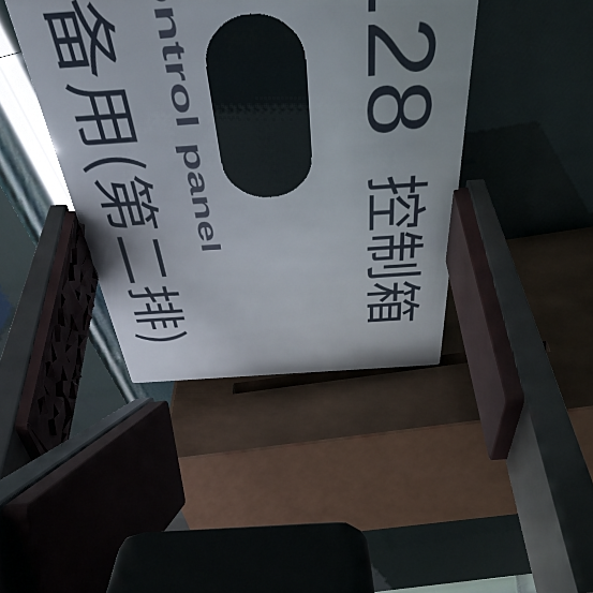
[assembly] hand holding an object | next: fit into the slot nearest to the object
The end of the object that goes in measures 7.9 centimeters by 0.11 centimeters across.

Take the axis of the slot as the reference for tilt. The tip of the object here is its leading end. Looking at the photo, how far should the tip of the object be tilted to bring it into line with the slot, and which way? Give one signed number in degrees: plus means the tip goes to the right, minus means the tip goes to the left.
6.4°
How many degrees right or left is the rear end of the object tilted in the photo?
6.4° right.
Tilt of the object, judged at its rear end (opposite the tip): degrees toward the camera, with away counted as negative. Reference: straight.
6.9°
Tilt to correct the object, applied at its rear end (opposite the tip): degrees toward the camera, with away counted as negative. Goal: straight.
-6.9°
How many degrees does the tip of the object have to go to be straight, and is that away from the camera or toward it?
6.9°, toward the camera
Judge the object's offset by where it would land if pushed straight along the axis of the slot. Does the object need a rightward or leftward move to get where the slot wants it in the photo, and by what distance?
Rightward, 26.0 mm
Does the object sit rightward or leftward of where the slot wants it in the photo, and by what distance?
Leftward, 26.0 mm
